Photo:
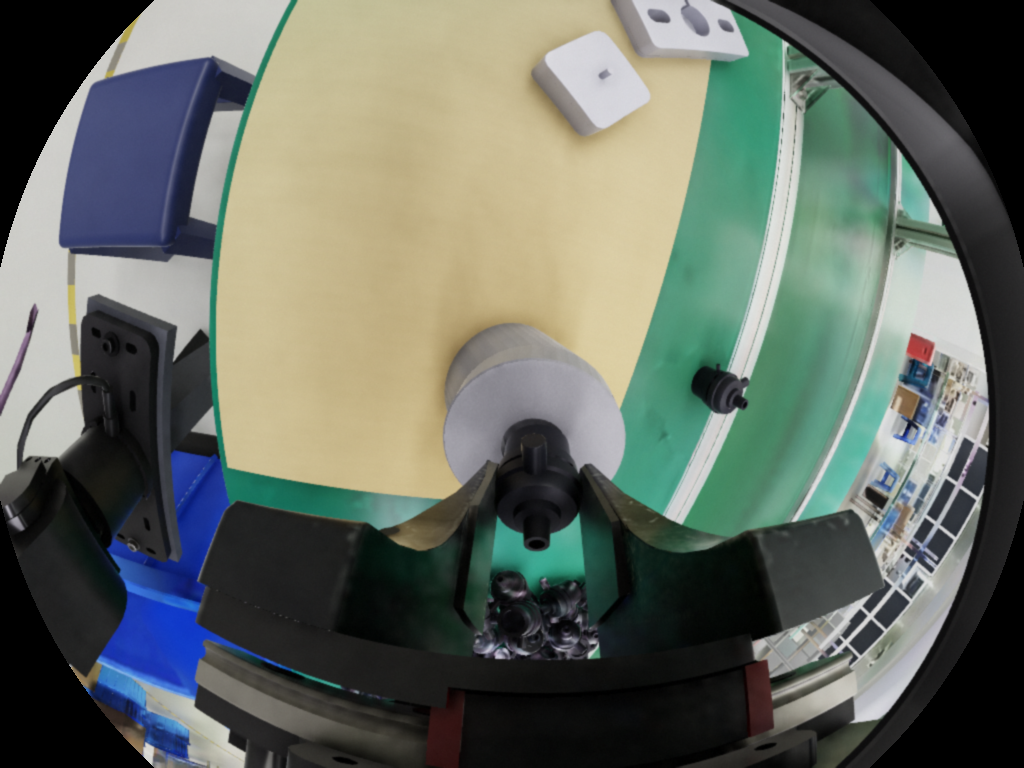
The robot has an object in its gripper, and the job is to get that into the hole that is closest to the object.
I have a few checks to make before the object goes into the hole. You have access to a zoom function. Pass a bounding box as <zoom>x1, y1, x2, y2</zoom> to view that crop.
<zoom>410, 350, 660, 600</zoom>
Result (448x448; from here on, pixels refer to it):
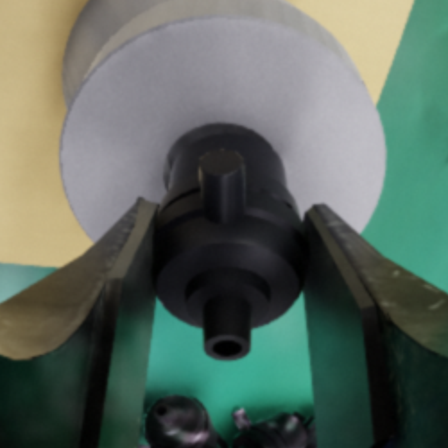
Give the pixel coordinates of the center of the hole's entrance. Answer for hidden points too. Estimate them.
[221, 175]
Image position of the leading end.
[228, 179]
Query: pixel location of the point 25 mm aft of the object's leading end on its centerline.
[228, 253]
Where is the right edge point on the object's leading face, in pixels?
[285, 179]
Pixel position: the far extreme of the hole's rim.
[220, 224]
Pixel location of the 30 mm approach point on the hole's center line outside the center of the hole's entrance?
[219, 246]
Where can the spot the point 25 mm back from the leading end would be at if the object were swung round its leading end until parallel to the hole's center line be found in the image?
[227, 238]
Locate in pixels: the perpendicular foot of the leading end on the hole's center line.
[221, 185]
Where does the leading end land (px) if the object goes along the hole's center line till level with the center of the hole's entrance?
[228, 169]
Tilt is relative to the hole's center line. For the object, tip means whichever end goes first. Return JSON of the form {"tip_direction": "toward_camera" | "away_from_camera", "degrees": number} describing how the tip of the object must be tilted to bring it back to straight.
{"tip_direction": "away_from_camera", "degrees": 10}
